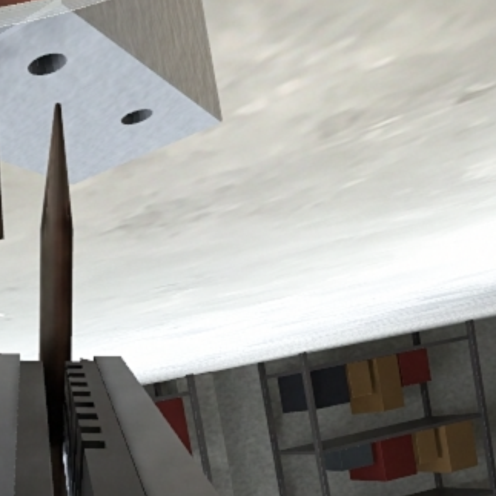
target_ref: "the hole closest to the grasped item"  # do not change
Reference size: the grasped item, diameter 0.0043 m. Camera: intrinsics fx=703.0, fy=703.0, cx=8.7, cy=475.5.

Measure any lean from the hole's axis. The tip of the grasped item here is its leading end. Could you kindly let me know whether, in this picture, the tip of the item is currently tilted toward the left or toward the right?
The tip is tilted toward the right.
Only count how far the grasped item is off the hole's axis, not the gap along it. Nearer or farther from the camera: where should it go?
farther
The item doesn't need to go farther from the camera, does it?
Yes, it does.
